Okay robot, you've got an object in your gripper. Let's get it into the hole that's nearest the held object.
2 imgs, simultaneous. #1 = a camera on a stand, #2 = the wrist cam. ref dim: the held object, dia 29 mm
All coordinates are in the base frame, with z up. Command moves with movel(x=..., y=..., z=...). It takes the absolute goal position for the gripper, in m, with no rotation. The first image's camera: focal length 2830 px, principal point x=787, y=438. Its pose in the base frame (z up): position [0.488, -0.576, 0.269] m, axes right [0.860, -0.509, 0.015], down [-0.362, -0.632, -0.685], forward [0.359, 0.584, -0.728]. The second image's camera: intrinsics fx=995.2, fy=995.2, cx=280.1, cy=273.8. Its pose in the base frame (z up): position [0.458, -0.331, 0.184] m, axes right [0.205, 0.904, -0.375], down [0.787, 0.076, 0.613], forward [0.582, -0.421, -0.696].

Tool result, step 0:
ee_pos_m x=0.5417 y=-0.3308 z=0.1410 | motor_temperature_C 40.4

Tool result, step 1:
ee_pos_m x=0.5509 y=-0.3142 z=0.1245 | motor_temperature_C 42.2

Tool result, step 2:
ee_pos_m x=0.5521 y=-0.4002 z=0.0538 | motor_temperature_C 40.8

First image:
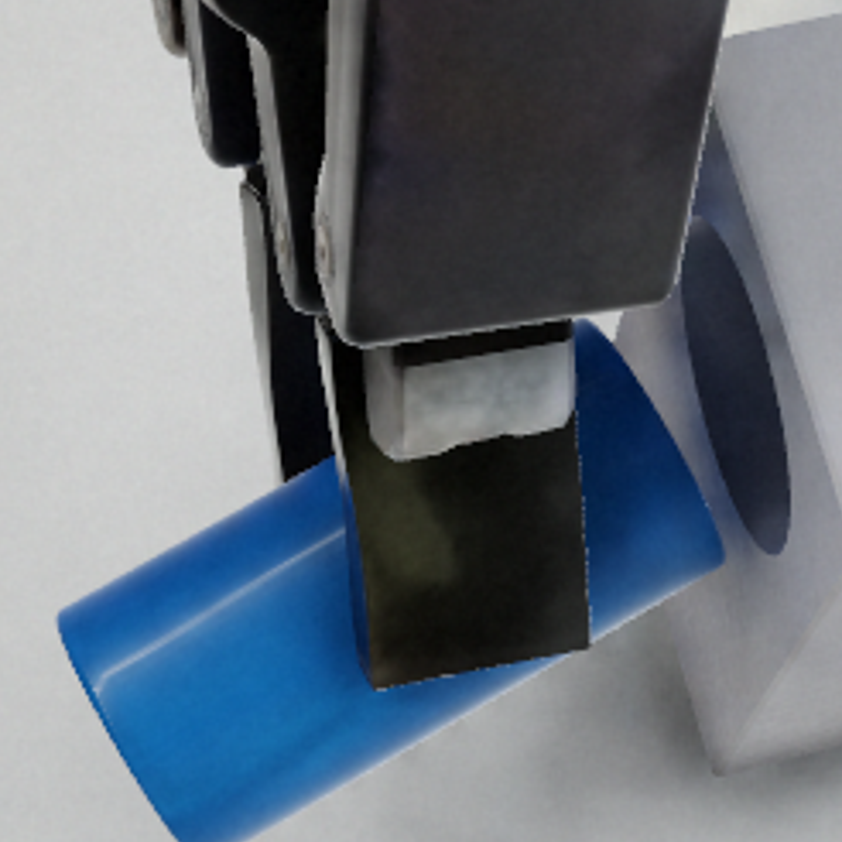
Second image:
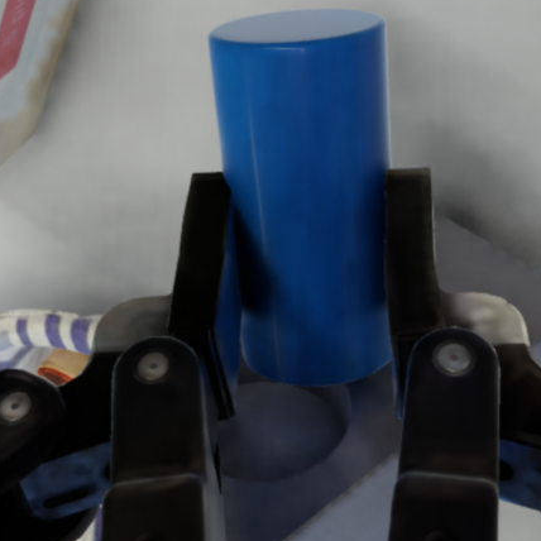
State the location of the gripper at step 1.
x=0.5509 y=-0.3142 z=0.1245
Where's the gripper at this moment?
x=0.5521 y=-0.4002 z=0.0538
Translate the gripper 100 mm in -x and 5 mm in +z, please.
movel(x=0.4521, y=-0.4002, z=0.0588)
